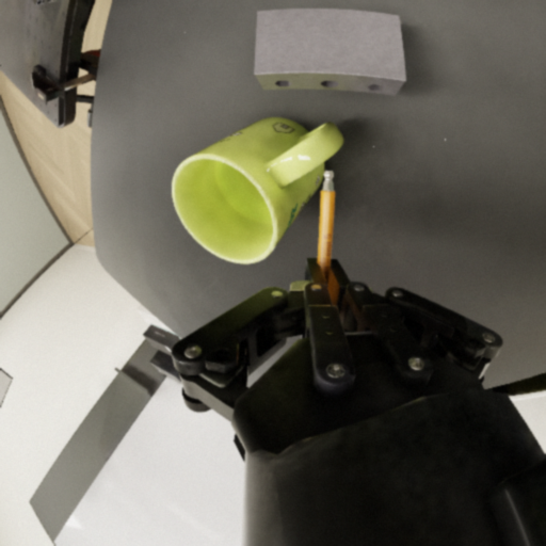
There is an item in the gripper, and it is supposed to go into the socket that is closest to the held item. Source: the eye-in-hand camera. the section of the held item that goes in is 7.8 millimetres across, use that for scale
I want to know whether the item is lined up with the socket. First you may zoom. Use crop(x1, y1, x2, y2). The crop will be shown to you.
crop(210, 40, 420, 250)
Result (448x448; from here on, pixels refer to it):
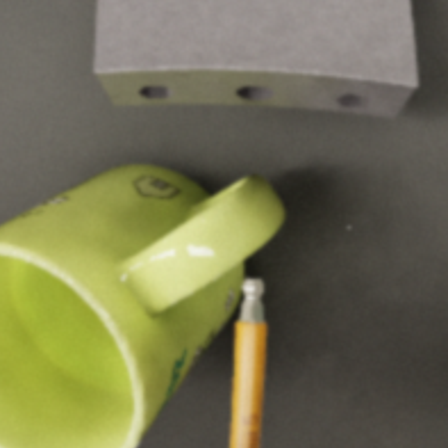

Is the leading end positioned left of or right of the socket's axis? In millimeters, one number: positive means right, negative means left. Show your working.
Leading end at (253, 278), socket at (255, 93)
Gap along the axis ≈ 51.1 mm
Pushed straight in, it lands at (255, 91)
Its miss has a component of 0.3 px left
Scale that way ≈ 3.87 px/mm
Offset = 0.3 / 3.87 = 0.1 mm
Final answer: -0.1

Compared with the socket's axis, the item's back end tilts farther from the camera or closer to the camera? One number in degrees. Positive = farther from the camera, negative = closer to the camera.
6

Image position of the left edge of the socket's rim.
(236, 92)

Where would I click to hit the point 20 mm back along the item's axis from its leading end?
(250, 356)

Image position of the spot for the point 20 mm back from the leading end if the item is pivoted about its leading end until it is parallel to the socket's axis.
(250, 357)

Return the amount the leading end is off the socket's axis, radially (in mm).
1.6
